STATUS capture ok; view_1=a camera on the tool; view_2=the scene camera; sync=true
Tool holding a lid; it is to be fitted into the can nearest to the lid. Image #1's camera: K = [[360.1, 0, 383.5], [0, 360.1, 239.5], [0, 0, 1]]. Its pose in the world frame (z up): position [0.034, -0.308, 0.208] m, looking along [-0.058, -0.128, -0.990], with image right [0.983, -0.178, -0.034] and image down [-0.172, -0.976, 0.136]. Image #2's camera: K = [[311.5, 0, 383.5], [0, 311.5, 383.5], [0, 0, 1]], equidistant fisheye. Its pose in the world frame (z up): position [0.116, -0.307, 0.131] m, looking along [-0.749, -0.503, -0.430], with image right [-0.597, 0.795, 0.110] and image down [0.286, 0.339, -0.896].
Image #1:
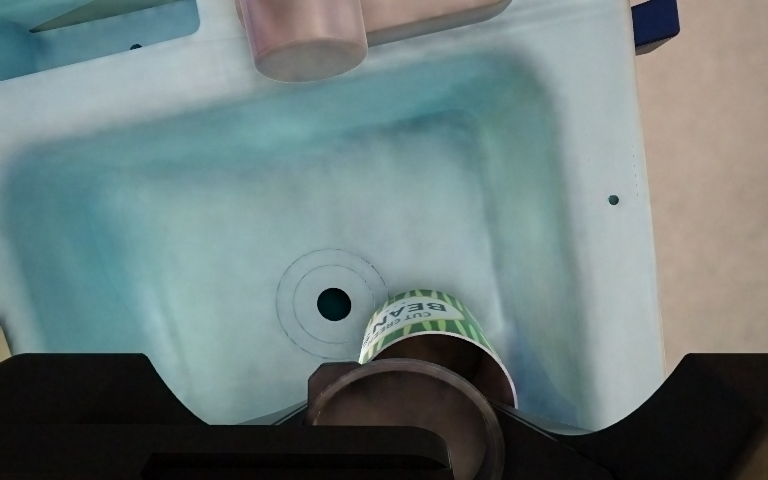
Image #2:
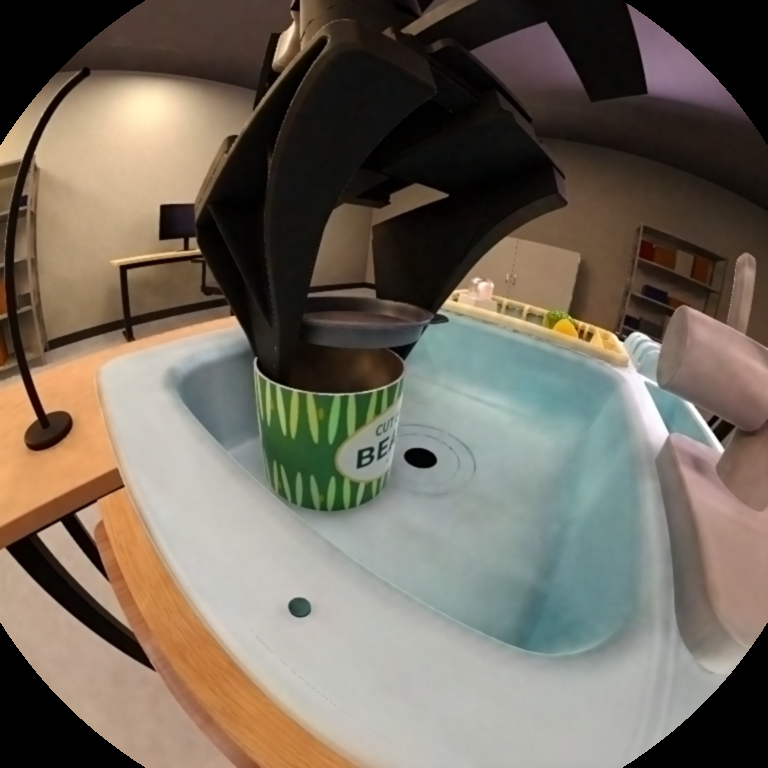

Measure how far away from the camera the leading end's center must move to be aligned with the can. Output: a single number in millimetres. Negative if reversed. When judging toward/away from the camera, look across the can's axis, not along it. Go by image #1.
-1.3

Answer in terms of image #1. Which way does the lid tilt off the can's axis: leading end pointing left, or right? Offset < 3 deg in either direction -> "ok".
ok

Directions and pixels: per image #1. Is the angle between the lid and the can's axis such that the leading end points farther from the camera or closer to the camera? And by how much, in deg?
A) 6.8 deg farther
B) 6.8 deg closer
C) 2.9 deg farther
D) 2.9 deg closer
D
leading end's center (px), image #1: (400, 435)
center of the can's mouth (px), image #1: (433, 410)
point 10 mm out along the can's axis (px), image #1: (436, 428)
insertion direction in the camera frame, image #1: [0.03, -0.14, 0.99]
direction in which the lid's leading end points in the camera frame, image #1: [0.04, -0.19, 0.98]
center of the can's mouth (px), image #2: (330, 359)
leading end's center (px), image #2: (352, 328)
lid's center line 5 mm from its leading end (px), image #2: (353, 316)
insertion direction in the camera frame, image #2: [-0.11, 0.90, 0.43]
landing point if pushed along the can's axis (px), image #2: (350, 352)
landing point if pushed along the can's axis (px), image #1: (400, 415)

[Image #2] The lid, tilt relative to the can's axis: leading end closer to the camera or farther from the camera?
closer

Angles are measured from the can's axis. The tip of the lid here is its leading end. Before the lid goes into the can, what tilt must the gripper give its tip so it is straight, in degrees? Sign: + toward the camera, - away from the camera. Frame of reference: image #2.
-2.6°

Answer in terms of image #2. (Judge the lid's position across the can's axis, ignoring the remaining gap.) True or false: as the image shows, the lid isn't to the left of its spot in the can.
True

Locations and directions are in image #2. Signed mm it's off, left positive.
-8.3 mm
